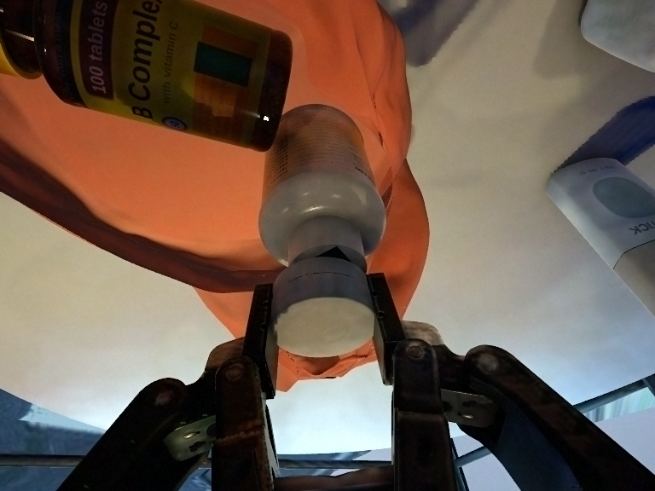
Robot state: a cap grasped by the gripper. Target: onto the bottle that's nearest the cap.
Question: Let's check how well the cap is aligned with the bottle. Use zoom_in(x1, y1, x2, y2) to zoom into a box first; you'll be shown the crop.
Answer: zoom_in(200, 160, 390, 350)
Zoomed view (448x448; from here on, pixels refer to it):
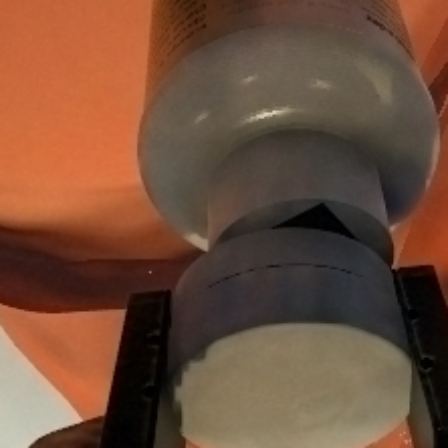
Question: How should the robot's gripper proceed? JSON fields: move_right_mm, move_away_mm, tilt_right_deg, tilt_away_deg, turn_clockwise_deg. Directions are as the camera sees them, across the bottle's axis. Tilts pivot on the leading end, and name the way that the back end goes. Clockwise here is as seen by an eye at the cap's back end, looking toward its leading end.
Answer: {"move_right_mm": 3.5, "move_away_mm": -7.4, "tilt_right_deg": 1, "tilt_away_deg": 2, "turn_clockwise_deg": 0}
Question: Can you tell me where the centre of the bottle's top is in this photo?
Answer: (302, 264)
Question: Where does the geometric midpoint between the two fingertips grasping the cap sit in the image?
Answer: (286, 319)
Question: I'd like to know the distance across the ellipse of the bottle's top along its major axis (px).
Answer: 187 px
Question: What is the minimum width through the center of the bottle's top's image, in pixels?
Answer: 118 px
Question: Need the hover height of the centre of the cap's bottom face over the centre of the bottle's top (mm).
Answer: 2.7 mm
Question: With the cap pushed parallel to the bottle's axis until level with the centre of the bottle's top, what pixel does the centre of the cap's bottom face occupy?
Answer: (284, 293)
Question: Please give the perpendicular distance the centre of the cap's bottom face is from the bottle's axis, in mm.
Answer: 8.2 mm
